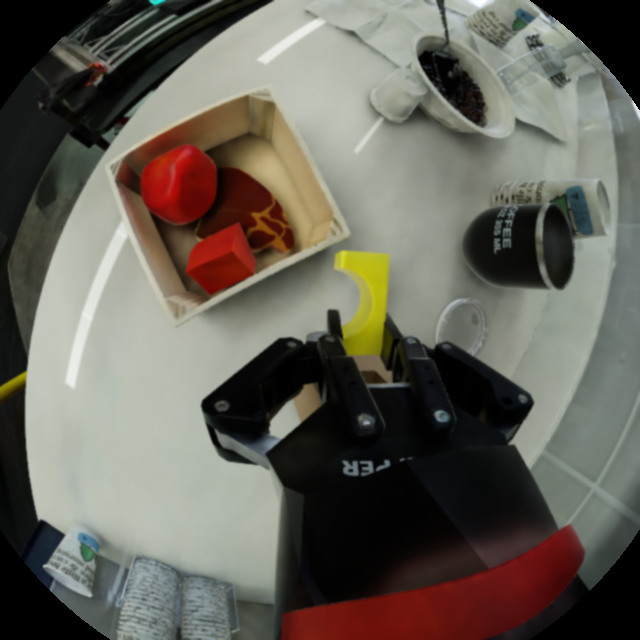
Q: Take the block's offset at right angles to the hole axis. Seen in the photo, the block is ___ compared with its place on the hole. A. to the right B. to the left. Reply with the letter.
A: B
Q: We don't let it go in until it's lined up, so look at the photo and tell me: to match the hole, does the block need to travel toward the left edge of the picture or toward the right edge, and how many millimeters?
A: Toward the right edge, 8 mm
